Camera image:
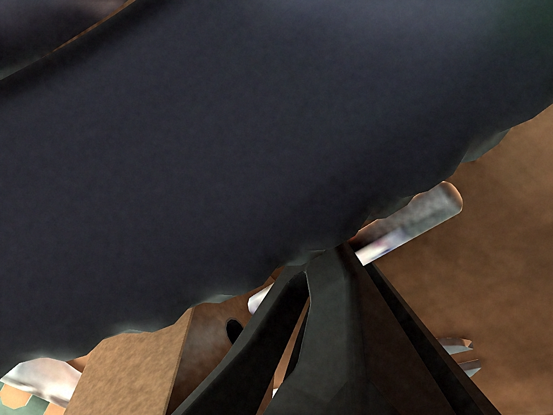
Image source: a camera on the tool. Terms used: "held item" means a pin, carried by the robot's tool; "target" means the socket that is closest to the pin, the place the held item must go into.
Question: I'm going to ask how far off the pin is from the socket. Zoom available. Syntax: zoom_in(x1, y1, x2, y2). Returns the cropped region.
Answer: zoom_in(180, 280, 280, 380)
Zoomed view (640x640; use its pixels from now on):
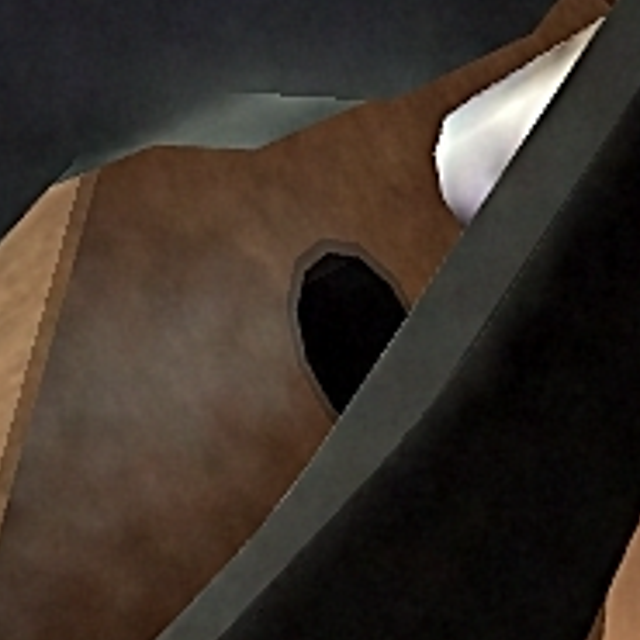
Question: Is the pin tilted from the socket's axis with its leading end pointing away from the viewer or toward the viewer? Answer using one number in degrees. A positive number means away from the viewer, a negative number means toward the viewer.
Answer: 14
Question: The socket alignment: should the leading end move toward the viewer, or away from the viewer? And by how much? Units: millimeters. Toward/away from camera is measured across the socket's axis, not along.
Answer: Toward, 5.4 mm
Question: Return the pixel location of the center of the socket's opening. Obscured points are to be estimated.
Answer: x=362, y=344
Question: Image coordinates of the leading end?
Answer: x=491, y=188
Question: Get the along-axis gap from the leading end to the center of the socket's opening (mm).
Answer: 5.5 mm
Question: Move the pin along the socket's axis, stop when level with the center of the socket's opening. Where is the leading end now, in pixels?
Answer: x=392, y=236
